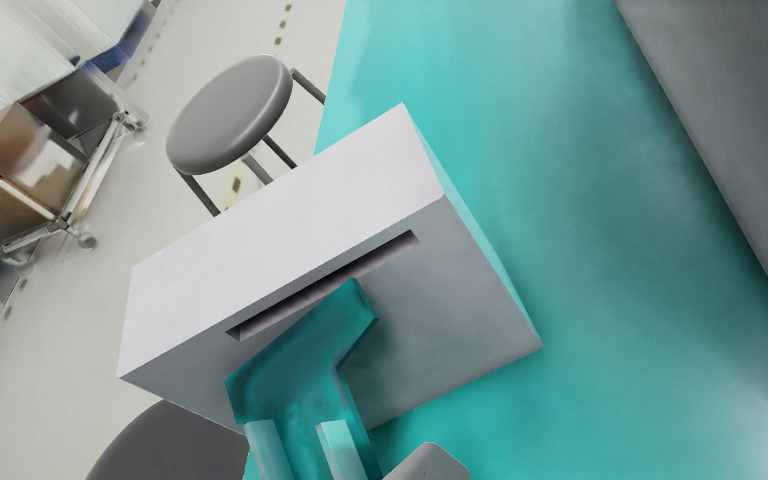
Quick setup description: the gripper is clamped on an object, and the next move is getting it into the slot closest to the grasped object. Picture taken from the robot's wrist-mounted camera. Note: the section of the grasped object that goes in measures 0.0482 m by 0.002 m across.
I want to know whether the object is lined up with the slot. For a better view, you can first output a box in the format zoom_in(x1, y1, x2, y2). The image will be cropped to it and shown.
zoom_in(40, 70, 450, 480)
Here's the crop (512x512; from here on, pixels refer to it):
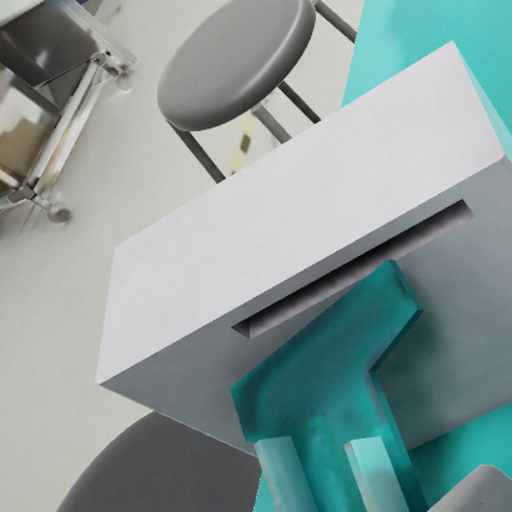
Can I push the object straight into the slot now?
No. Tilt the object's rear end 13° left and 12° towards the camera, pivoting on its leading end. Turn it 15° clockwise, as seen from its rear end. Shift the object 0.96 cm right and 0.91 cm towards the camera. Then guide it straight in.
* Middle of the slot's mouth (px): x=349, y=273
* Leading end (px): x=305, y=325
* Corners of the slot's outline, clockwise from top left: x=230, y=327, x=462, y=198, x=476, y=216, x=249, y=339
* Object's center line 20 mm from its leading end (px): x=342, y=421
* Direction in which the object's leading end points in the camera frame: [-0.42, -0.77, 0.48]
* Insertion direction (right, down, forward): [-0.21, -0.69, 0.69]
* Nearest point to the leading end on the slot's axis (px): x=352, y=287
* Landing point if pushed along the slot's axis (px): x=304, y=310
